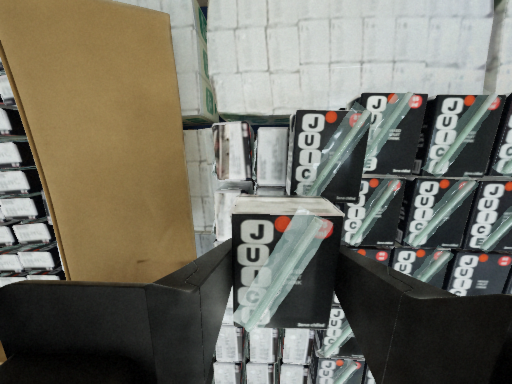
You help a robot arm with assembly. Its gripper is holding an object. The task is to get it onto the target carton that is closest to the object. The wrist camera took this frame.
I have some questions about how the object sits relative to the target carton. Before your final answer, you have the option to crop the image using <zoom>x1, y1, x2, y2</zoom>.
<zoom>210, 140, 370, 300</zoom>
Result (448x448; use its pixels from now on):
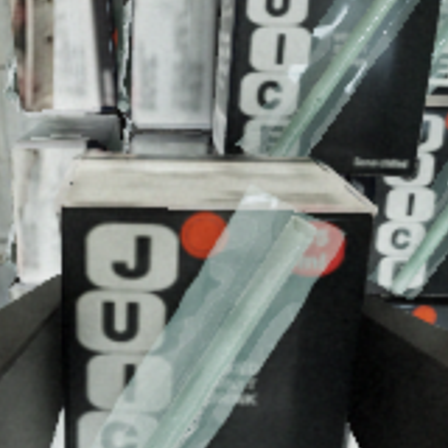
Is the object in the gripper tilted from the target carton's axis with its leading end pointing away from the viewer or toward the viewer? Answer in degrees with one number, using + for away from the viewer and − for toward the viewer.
-2
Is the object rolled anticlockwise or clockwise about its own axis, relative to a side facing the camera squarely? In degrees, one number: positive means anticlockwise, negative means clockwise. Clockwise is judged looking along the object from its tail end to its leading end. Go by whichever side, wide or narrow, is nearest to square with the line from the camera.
-12
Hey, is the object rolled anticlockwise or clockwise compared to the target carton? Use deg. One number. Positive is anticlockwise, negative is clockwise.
1
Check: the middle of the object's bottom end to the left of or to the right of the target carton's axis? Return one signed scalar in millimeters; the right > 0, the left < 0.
1.9
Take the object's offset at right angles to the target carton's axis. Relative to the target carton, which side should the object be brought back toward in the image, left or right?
Left
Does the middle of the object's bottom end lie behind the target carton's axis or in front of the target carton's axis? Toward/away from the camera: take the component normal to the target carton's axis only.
in front
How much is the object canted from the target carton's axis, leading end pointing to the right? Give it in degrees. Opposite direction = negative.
-2
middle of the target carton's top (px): (174, 211)
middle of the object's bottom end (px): (189, 283)
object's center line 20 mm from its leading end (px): (199, 338)
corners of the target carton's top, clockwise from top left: (128, 133), (229, 138), (217, 285), (123, 280)
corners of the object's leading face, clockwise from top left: (82, 149), (309, 153), (284, 403), (83, 397)
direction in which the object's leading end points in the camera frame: [0.02, -0.25, 0.97]
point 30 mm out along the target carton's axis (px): (177, 249)
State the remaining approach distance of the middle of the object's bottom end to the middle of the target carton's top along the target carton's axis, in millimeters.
Unclear from this far: roughly 43 to 61 mm. A closer look would help.
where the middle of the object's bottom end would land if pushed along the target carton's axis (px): (179, 202)
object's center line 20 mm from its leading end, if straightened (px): (195, 334)
